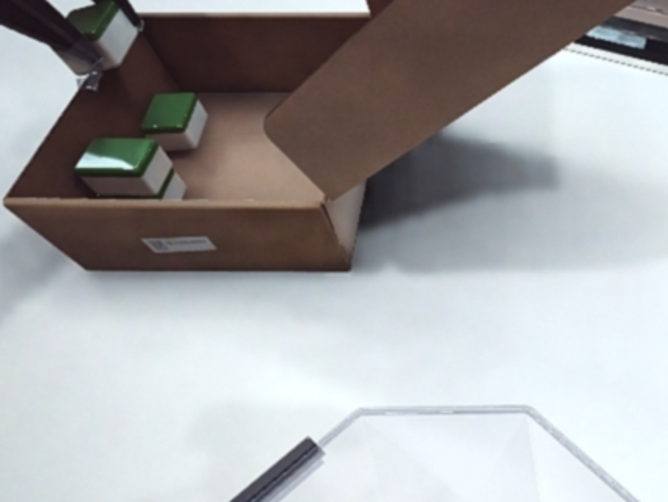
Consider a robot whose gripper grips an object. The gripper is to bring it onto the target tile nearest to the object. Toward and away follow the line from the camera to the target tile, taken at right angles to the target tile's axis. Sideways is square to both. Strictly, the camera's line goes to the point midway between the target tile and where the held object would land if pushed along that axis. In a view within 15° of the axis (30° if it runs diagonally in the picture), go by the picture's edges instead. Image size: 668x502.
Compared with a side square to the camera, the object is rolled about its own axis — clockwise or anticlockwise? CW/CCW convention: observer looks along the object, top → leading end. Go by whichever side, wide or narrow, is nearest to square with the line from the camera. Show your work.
Across its leading end, its midline runs from (88, 61) to (131, 50)
Square to the camera, that would run from (87, 67) to (131, 44)
So it's rolled about 35° clockwise
Answer: clockwise

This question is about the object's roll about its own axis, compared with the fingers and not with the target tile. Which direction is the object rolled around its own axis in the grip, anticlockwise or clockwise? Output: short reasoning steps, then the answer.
Across its leading end, its midline runs from (88, 61) to (131, 50)
Square in the fingers, that would run from (90, 58) to (129, 52)
So it's rolled about 13° anticlockwise
Answer: anticlockwise

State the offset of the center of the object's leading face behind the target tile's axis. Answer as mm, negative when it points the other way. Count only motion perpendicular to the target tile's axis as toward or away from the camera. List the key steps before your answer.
Leading end at (109, 55), target tile at (166, 109)
Gap along the axis ≈ 47.9 mm
Pushed straight on, it lands at (156, 120)
Its miss has a component of 6.1 px toward the viewer
Scale that way ≈ 0.79 px/mm
Offset = 6.1 / 0.79 = 7.7 mm
Answer: -7.7

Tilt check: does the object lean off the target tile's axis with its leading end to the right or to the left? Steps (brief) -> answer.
Leading end at (109, 55)
20 mm back along its center line: (82, 23)
If it were straight, that would be at (86, 23)
The difference has a component of 3.4 px to the left
At about 1.7 px/mm, that's 3.4 / 1.7 = 2.0 mm
Its top leans asin(2.0 / 20) = 6° that way, so its leading end points to the right
Answer: right

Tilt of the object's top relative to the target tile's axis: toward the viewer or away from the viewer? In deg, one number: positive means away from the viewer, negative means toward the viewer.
7

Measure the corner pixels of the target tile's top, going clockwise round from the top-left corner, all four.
(154, 93), (194, 91), (180, 126), (137, 128)

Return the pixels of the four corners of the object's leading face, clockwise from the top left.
(99, 44), (140, 33), (121, 67), (77, 78)

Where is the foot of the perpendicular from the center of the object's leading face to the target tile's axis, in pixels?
(122, 44)
